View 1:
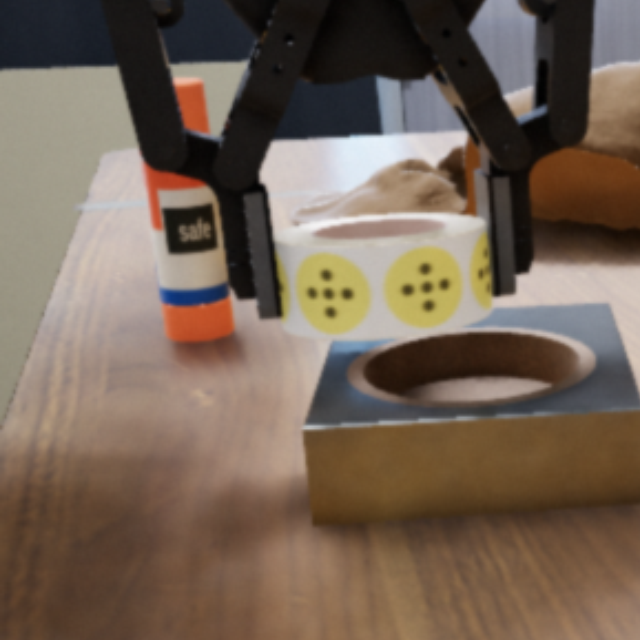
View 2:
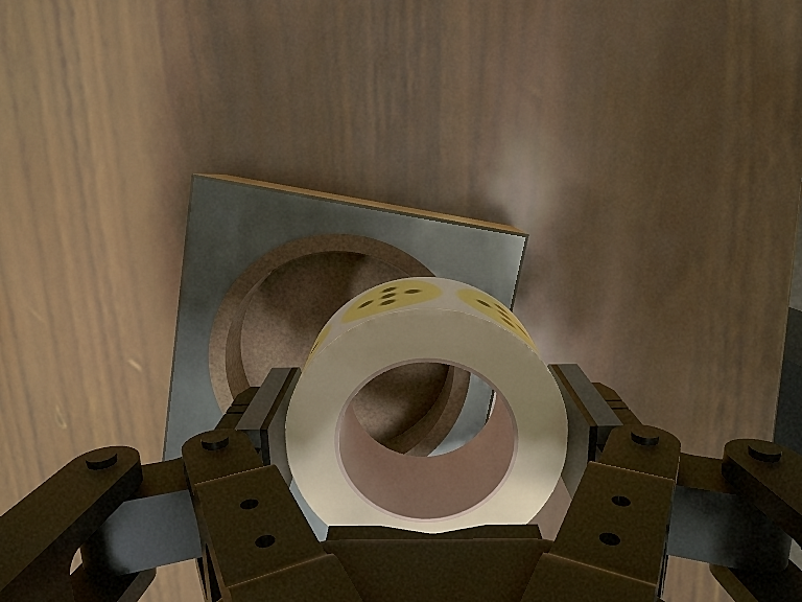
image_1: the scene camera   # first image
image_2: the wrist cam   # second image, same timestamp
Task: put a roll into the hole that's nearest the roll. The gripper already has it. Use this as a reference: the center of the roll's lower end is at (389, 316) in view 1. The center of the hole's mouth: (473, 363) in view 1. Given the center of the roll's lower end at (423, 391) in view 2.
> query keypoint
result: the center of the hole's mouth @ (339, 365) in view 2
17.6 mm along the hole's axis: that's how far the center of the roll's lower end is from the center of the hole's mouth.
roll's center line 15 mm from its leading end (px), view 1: (384, 268)
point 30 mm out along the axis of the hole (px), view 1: (467, 272)
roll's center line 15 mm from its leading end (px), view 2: (424, 417)
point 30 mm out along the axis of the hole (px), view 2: (324, 402)
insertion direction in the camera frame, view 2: [0.02, -0.20, 0.98]
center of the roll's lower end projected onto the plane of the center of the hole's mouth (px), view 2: (422, 370)
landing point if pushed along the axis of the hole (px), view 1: (394, 370)

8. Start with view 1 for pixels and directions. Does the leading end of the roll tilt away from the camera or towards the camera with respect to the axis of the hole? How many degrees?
5° towards

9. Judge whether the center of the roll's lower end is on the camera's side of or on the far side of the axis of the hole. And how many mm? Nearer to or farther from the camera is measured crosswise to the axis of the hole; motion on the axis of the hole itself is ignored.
1 mm to the camera's side

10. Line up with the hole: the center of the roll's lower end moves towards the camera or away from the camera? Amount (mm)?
1 mm away
